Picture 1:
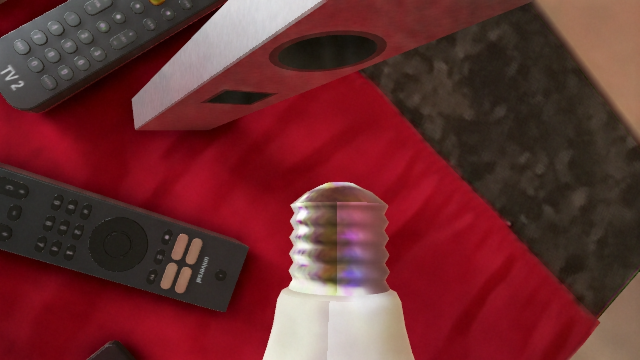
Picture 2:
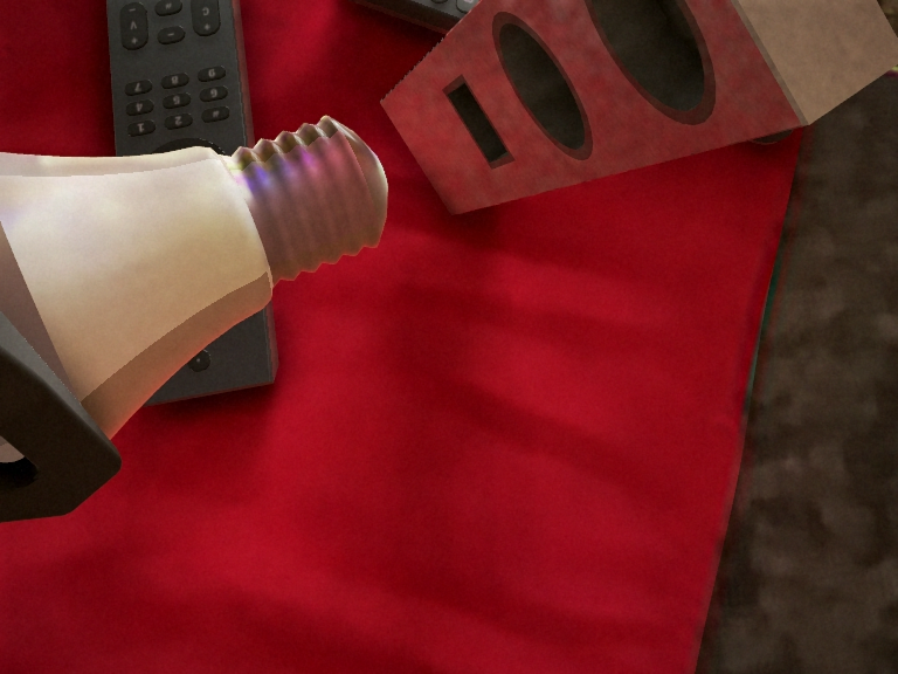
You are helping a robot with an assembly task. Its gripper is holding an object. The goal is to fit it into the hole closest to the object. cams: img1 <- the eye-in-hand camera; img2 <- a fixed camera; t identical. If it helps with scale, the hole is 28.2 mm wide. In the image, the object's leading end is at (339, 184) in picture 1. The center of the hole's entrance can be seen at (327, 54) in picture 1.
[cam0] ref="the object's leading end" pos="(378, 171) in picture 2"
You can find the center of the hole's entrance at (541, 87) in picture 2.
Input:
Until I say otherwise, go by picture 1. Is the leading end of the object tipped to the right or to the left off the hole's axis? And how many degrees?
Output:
Right, 5.7°
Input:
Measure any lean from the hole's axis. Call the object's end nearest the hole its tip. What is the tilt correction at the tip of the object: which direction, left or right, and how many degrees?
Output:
Left, 5.7°
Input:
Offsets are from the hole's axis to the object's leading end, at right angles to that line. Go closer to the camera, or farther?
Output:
Farther.
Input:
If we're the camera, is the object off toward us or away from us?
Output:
toward us
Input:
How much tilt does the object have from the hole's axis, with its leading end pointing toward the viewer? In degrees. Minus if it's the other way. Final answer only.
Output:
-10.9
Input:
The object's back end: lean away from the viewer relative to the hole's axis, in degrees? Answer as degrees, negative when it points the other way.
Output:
-10.9
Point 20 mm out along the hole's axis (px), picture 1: (334, 124)
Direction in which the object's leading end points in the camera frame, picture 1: [0.01, -0.99, 0.16]
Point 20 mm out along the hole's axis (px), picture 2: (458, 141)
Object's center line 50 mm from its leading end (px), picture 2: (125, 268)
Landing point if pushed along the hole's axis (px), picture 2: (536, 69)
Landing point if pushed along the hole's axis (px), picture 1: (326, 48)
